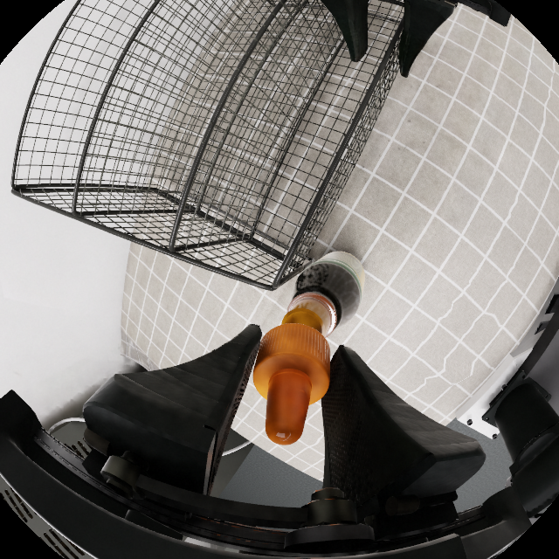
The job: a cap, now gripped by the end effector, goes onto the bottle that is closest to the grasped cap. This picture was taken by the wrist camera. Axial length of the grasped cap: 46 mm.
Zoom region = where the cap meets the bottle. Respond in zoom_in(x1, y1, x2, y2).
zoom_in(160, 210, 390, 440)
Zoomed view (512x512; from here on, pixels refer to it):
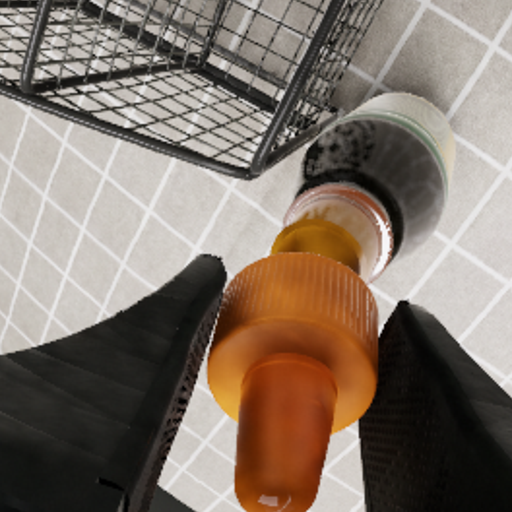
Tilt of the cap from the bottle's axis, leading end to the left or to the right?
Left
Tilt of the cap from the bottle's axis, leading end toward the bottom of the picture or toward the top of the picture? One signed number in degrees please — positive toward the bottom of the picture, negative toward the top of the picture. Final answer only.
-5.6
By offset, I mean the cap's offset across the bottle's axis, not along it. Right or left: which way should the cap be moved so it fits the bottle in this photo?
left
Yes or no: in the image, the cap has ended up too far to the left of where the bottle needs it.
No
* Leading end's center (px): [298, 319]
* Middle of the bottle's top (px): [317, 267]
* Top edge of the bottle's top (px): [318, 218]
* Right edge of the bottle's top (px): [367, 274]
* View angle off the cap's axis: 36.3°
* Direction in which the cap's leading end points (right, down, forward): [0.13, -0.32, 0.94]
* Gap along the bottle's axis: 26.7 mm
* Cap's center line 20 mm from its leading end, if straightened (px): [261, 375]
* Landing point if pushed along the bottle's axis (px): [333, 267]
